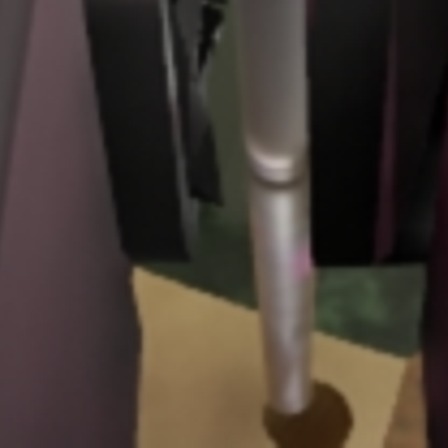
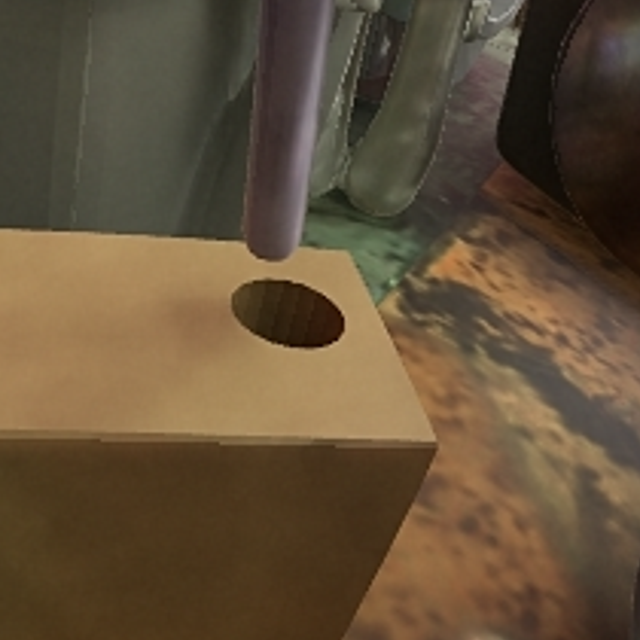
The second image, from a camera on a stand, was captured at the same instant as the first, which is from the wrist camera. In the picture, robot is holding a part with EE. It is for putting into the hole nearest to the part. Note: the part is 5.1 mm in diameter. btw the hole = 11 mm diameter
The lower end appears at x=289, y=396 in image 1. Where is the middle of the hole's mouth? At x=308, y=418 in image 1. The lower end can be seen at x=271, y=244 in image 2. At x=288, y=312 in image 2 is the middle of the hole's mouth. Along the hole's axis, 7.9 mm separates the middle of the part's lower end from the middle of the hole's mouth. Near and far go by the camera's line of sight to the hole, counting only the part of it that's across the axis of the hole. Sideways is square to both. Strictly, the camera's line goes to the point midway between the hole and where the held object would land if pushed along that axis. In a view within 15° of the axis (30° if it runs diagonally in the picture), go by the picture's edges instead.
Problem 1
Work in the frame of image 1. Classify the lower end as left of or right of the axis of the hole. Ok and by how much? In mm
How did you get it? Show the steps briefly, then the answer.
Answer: Lower end at x=289, y=396, hole at x=308, y=418
Gap along the axis ≈ 7.9 mm
Pushed straight in, it lands at x=276, y=417
Its miss has a component of 27.1 px left
Scale that way ≈ 8.23 px/mm
Offset = 27.1 / 8.23 = 3.3 mm
Answer: 3.3 mm left

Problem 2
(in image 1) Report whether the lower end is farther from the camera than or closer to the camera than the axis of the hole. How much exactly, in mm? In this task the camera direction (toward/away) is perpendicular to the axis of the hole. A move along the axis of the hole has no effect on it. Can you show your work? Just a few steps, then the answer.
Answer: Image 1: lower end at x=289, y=396, hole at x=308, y=418
Image 2: lower end at x=271, y=244, hole at x=288, y=312
Let g be the gap along the axis, d the offset away from image 1's camera, and s the offset to the right in image 1
s ≈ -3.3 mm
In image 1 it looks 1.1 mm out along the axis: 0.38 g + 0.93 d + 0.02 s = 1.1
In image 2 it looks 5.3 mm out along the axis: 0.84 g + 0.54 d + 0.08 s = 5.3
Solving: g = 7.9 mm, d = -2.0 mm
Answer: 2.0 mm closer

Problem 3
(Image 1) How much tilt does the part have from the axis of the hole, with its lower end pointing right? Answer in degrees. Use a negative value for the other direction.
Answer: 6

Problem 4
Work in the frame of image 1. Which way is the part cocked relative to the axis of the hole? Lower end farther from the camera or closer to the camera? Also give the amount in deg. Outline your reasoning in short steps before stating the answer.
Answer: Lower end at x=289, y=396
50 mm back along its center line: x=285, y=278
If it were straight, that would be at x=397, y=214
The difference has a component of 102.5 px closer to the camera
At about 9.73 px/mm, that's 102.5 / 9.73 = 10.5 mm
Its tail end leans asin(10.5 / 50) = 12° that way, so its lower end points farther from the camera
Answer: 12° farther

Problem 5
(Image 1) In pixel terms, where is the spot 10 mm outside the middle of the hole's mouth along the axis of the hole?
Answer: x=325, y=392

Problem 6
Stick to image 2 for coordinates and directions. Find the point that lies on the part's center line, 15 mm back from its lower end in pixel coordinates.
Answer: x=288, y=98

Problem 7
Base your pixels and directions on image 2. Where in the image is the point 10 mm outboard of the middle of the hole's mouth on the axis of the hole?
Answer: x=312, y=220

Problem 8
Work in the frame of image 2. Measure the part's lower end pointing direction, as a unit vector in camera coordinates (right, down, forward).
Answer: [0.02, 0.56, 0.83]

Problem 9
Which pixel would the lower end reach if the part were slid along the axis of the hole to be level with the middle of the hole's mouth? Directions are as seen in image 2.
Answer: x=253, y=317
